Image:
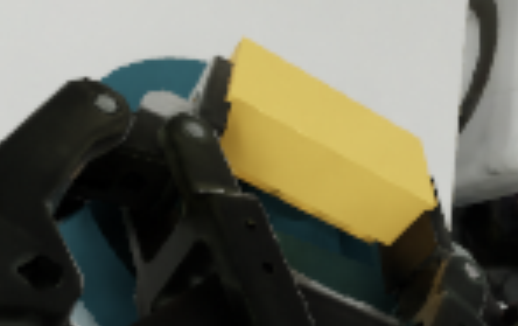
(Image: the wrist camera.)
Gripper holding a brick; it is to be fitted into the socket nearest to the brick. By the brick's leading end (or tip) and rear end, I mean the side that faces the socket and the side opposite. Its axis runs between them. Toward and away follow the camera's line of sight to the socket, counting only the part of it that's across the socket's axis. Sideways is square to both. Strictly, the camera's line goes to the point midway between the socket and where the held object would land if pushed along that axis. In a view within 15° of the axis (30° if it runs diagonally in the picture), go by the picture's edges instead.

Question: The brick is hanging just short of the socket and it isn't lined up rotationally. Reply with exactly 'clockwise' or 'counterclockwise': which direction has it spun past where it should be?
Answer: clockwise

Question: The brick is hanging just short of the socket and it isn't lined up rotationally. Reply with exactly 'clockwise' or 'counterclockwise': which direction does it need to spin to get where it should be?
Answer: counterclockwise

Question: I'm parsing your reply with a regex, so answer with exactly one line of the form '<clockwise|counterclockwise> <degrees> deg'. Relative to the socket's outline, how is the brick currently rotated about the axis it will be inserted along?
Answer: clockwise 6 deg
